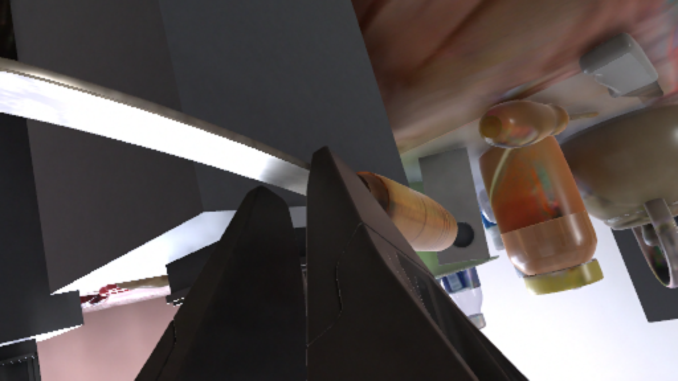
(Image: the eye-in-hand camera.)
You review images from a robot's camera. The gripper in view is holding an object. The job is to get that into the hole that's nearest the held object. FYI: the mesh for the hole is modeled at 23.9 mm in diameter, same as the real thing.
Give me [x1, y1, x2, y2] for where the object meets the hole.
[380, 150, 520, 290]
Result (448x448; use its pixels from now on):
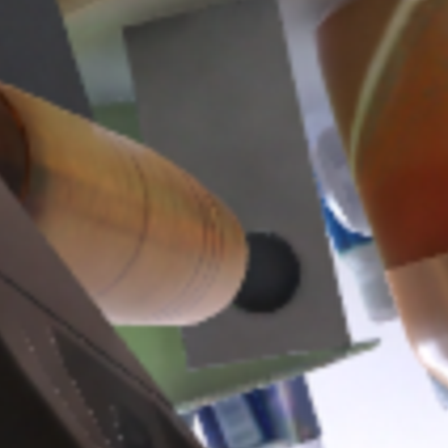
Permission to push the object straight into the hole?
Not yet. Tilt the object's tail end 9.7° to the right and 4.4° toward the bottom of the picture, pivoting on its leading end. Then slide it straight in.
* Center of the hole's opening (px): (256, 271)
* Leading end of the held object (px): (177, 255)
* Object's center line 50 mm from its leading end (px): (59, 213)
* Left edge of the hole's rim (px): (212, 271)
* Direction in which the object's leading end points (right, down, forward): [0.47, 0.18, 0.87]
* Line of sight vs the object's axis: 16.8°
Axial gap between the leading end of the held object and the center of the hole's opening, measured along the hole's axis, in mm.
Hard to tell from nearly end-on: about 160 to 203 mm. A look from the side would settle it.
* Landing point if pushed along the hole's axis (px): (254, 272)
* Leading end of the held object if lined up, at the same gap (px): (180, 253)
